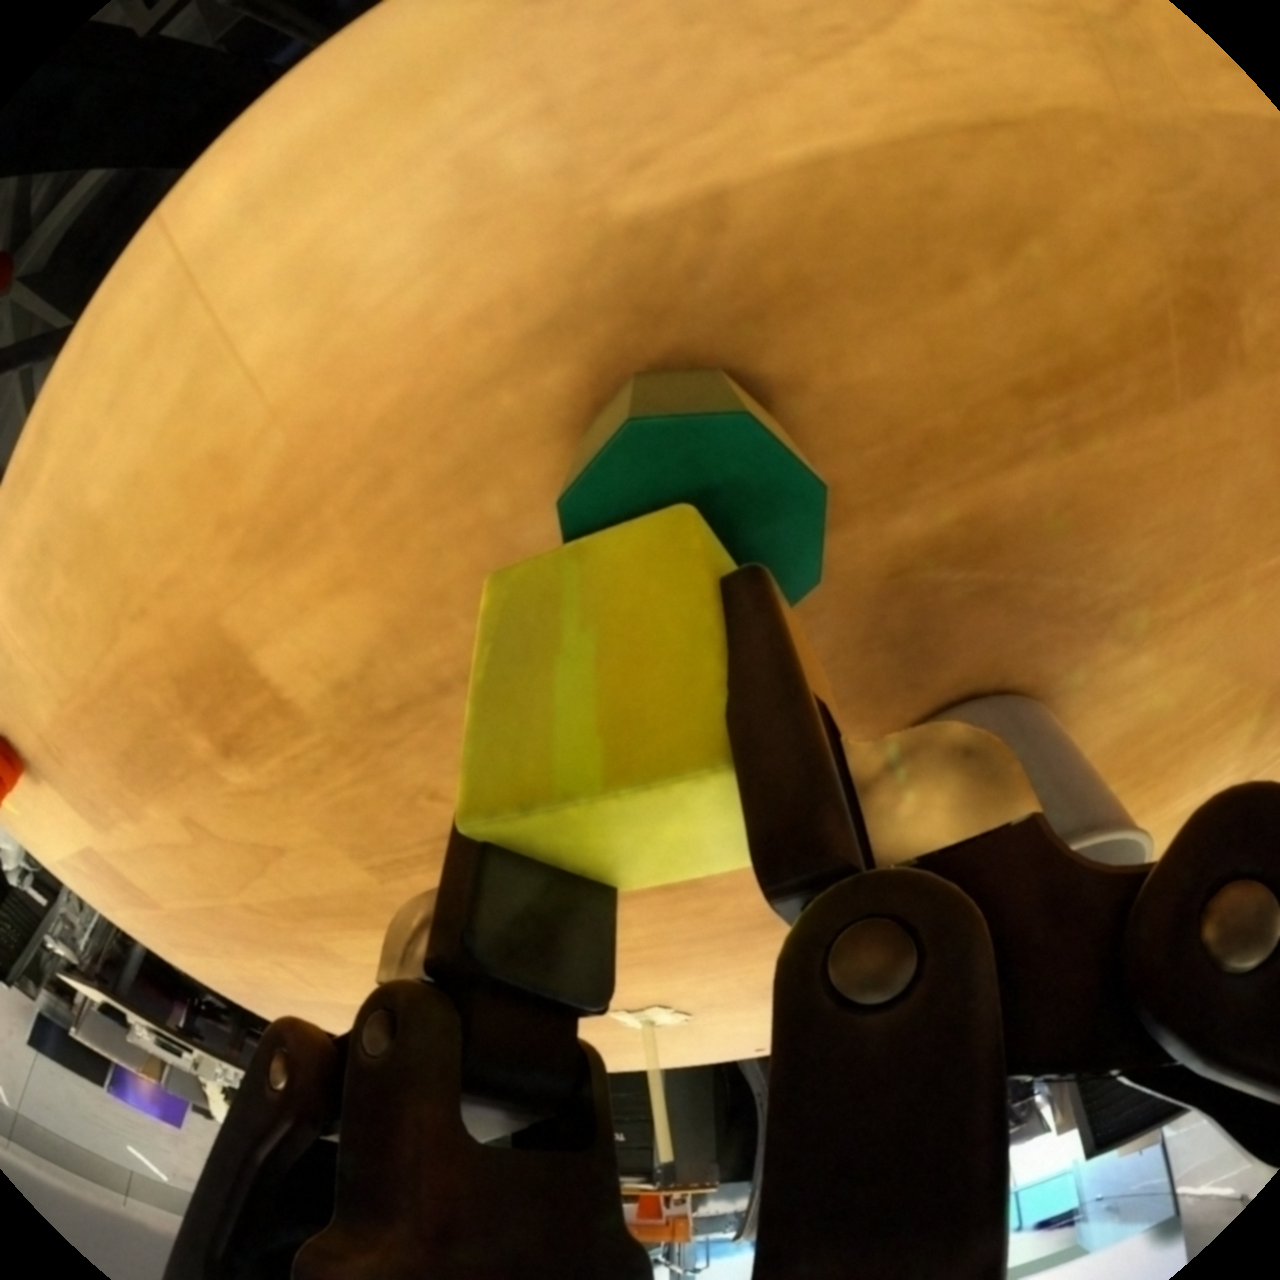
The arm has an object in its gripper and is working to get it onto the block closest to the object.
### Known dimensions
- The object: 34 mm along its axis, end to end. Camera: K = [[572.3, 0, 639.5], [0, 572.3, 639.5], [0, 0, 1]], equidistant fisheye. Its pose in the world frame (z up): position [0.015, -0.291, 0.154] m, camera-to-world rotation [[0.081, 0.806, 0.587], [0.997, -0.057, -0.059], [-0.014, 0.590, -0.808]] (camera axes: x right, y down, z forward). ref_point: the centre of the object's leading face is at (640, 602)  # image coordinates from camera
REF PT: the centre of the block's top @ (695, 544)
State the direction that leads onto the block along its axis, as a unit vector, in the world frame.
[0.00, 0.00, -1.00]
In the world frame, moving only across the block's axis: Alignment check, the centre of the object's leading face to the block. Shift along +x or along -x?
-x
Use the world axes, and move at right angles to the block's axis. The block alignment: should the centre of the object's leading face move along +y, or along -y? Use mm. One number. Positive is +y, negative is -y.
8
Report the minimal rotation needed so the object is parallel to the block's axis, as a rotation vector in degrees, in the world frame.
[4, -14, 0]
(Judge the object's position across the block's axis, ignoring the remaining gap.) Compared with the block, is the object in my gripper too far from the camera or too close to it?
It's too far from the camera.
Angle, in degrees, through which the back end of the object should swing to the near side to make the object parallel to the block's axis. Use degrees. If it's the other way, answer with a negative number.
14
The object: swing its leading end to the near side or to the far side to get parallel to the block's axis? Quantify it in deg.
far side, 14 degrees
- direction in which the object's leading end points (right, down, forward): [-0.08, -0.76, 0.64]
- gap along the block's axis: 6 mm
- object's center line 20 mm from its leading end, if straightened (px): (637, 702)
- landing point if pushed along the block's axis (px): (641, 579)
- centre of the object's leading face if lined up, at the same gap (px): (699, 565)
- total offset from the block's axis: 10 mm
